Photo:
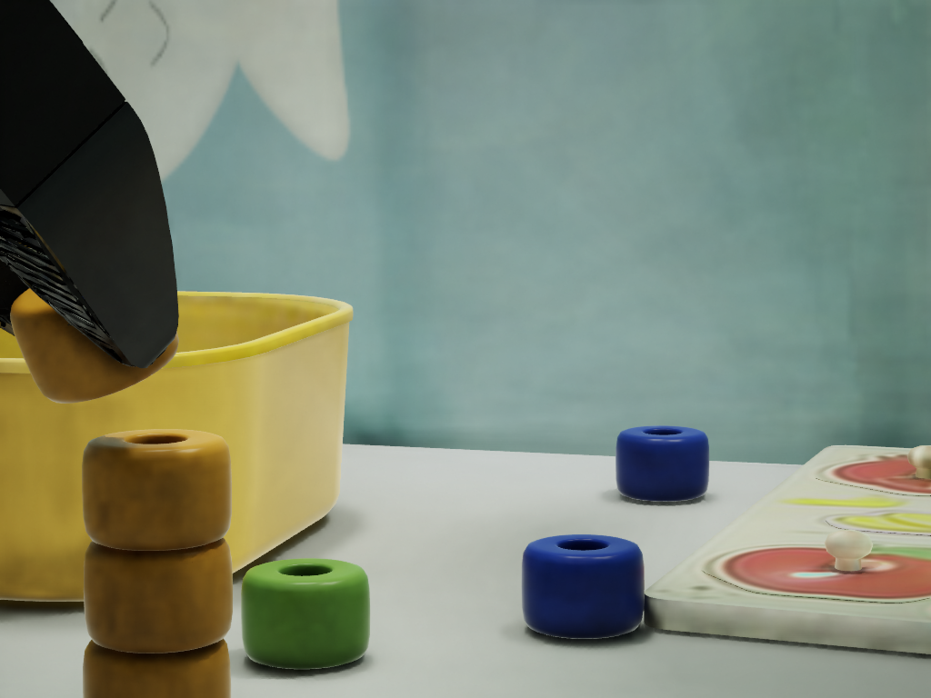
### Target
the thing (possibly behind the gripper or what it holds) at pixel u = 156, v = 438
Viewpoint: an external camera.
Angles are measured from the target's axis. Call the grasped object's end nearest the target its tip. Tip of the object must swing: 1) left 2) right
1
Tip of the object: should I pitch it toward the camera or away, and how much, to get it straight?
Toward, 11°
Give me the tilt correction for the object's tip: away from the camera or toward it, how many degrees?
Toward the camera, 11°
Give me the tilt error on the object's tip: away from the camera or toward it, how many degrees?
Away from the camera, 11°
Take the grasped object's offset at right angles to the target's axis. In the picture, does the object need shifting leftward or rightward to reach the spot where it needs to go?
It needs shifting rightward.
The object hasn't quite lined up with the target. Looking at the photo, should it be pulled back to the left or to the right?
It should be pulled back to the right.
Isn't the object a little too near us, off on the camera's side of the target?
Yes
